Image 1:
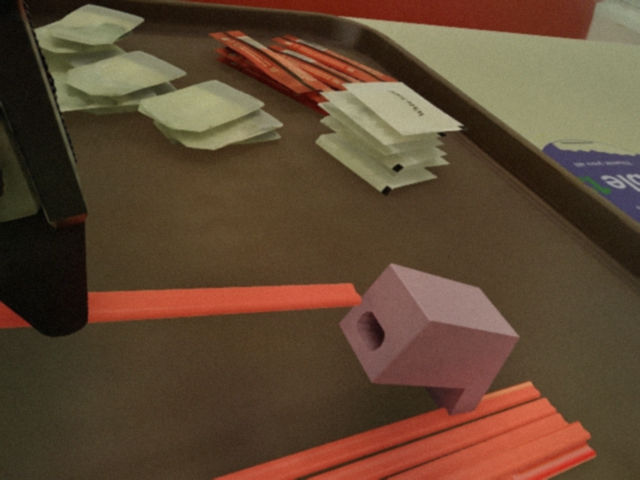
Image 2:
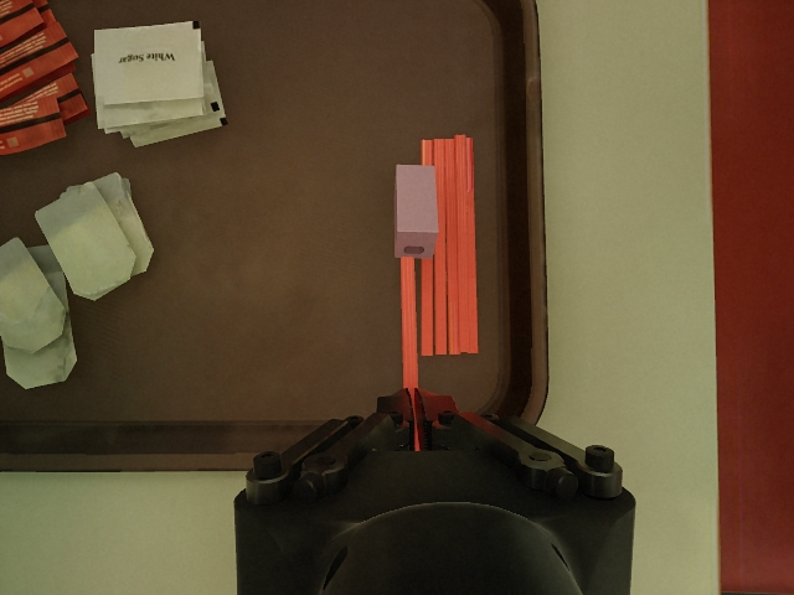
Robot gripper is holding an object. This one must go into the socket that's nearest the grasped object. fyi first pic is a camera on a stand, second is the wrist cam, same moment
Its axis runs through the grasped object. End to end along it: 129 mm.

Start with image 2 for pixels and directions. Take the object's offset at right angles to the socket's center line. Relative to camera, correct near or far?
Far
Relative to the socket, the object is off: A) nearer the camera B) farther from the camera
A
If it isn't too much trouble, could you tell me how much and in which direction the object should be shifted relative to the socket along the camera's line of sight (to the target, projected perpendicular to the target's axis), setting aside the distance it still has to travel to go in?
7.8 mm away from the camera
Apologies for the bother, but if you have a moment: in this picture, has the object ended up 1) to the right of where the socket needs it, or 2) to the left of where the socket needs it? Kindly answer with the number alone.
2
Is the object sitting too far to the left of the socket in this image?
Yes
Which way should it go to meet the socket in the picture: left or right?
Right
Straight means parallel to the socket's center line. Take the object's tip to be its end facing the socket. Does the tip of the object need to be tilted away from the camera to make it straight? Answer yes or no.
yes
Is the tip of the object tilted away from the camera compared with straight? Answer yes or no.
no
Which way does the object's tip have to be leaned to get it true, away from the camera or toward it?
Away
